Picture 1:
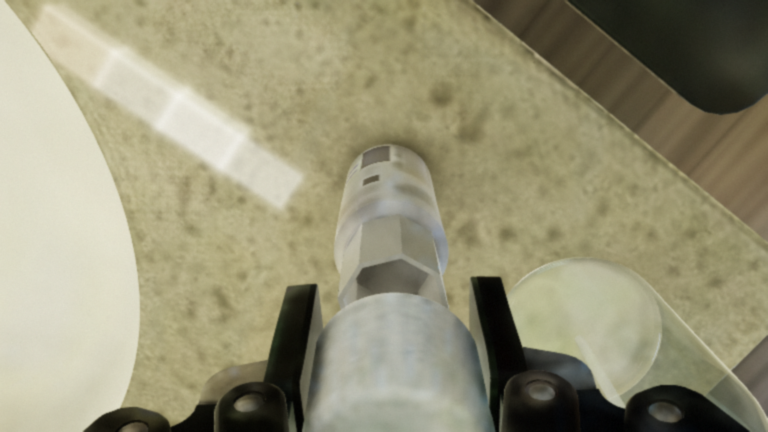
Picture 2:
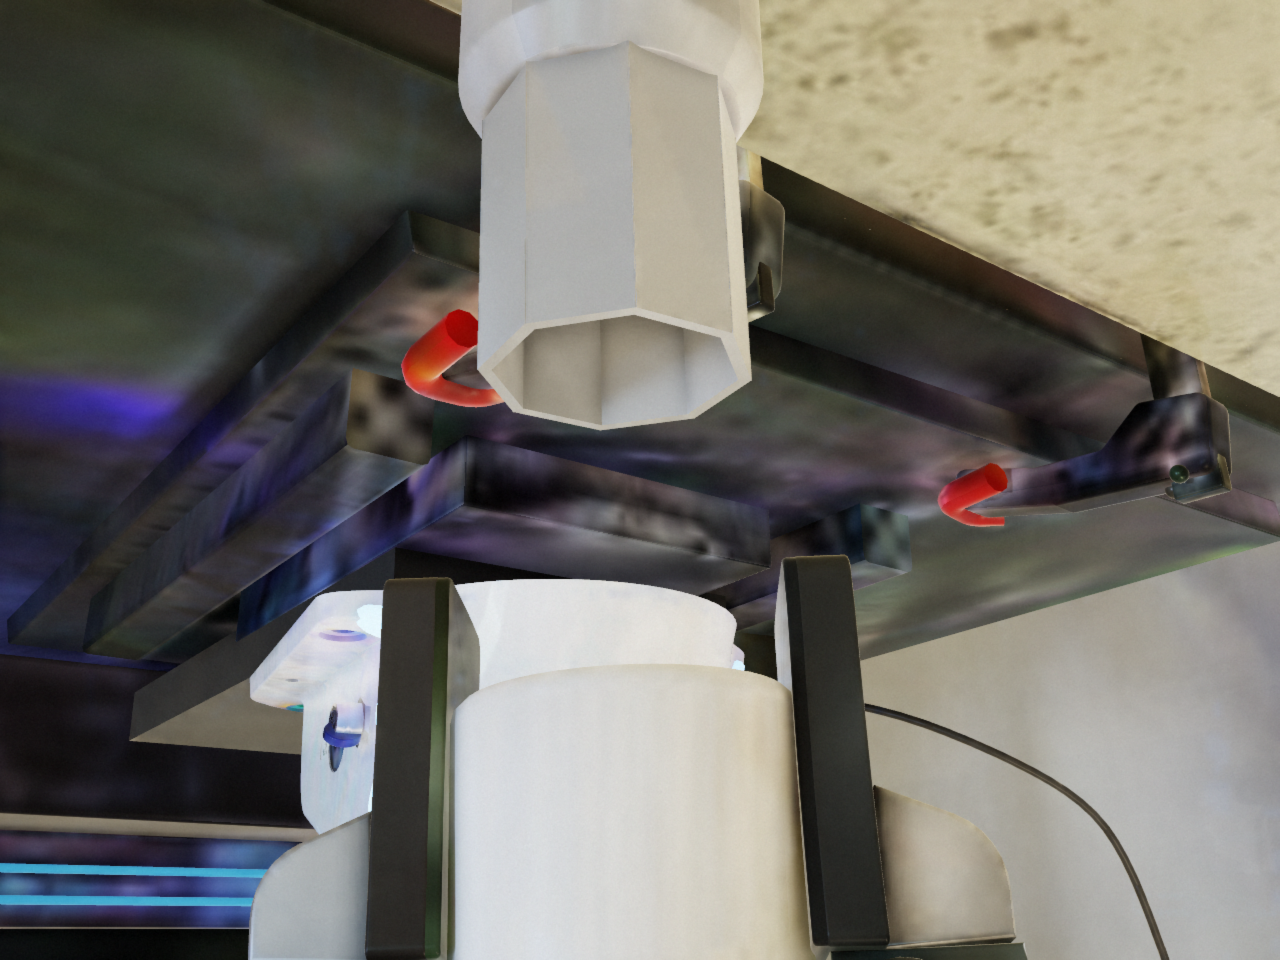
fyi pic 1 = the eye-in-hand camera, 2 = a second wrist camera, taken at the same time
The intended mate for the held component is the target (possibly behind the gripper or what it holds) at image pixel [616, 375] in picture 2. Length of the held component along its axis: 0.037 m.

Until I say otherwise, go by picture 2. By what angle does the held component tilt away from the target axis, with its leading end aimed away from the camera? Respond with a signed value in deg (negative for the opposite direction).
1
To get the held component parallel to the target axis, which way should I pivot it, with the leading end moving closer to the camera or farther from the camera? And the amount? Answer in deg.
1° closer
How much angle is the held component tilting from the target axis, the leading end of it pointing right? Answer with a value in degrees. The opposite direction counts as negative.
-1
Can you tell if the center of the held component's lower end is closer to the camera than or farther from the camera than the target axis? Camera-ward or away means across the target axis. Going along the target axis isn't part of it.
farther
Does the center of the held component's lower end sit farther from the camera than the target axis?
yes
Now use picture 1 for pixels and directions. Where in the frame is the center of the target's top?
(393, 305)
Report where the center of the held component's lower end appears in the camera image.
(395, 360)
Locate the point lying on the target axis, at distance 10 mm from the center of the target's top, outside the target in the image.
(394, 322)
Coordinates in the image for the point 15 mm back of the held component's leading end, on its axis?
(395, 401)
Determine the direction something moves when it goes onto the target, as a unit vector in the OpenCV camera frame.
[0.00, -0.32, 0.95]
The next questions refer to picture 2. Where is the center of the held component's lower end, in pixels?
(625, 700)
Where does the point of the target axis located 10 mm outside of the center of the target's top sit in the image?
(618, 459)
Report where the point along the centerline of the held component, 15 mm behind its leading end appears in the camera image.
(631, 851)
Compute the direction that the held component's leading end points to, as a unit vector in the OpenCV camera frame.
[-0.05, -0.92, 0.38]
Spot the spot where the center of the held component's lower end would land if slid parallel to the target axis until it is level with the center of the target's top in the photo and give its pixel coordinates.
(617, 390)
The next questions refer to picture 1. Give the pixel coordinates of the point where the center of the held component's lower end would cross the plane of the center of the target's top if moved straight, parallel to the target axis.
(393, 291)
